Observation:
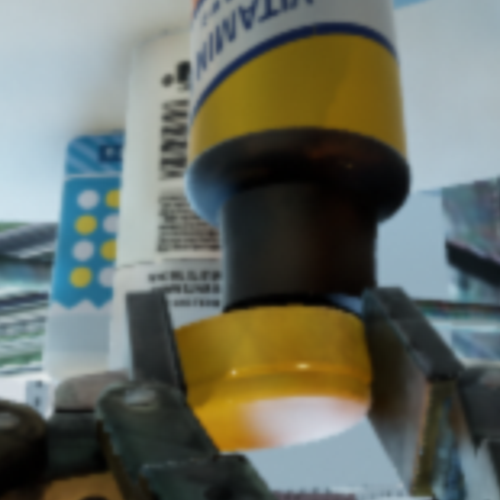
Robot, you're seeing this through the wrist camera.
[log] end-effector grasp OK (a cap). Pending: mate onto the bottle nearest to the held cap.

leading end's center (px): (257, 347)
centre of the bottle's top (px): (299, 316)
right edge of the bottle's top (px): (378, 315)
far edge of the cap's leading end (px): (259, 378)
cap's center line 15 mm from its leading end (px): (265, 425)
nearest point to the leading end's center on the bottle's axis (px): (298, 363)
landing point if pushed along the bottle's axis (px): (258, 297)
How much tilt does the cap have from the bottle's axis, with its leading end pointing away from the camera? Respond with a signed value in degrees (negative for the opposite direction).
5
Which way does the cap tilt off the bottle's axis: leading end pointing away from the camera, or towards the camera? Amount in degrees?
away, 5 degrees
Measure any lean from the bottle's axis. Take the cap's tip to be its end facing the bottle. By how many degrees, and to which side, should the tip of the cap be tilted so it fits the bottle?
8° to the right
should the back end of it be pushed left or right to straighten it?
left
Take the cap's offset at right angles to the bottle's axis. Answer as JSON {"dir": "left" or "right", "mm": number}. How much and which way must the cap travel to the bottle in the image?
{"dir": "right", "mm": 7.8}
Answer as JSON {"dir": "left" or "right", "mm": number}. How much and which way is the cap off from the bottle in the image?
{"dir": "left", "mm": 7.8}
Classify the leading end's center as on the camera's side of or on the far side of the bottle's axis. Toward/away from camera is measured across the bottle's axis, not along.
camera's side
